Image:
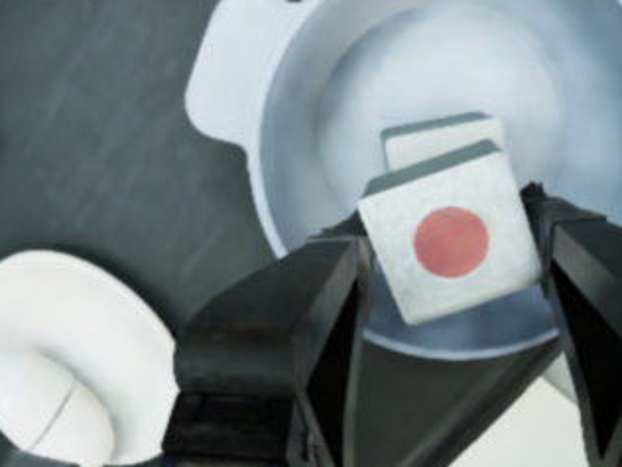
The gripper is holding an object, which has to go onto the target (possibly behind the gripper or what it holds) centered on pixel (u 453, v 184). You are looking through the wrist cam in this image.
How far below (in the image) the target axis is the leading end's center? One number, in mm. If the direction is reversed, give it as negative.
5.4
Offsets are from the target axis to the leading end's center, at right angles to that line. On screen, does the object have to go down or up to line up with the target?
Up
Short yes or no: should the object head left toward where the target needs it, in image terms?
No
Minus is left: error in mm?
-4.6 mm
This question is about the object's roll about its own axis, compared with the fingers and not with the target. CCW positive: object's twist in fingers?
+16°
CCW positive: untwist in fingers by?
-16°
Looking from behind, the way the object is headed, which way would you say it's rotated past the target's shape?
Counterclockwise.
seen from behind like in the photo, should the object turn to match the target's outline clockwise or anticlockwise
clockwise
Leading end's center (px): (449, 217)
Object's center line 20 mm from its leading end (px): (453, 241)
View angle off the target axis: 18°
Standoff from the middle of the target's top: 16.9 mm
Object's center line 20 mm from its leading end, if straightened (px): (466, 240)
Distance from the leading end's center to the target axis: 7.1 mm
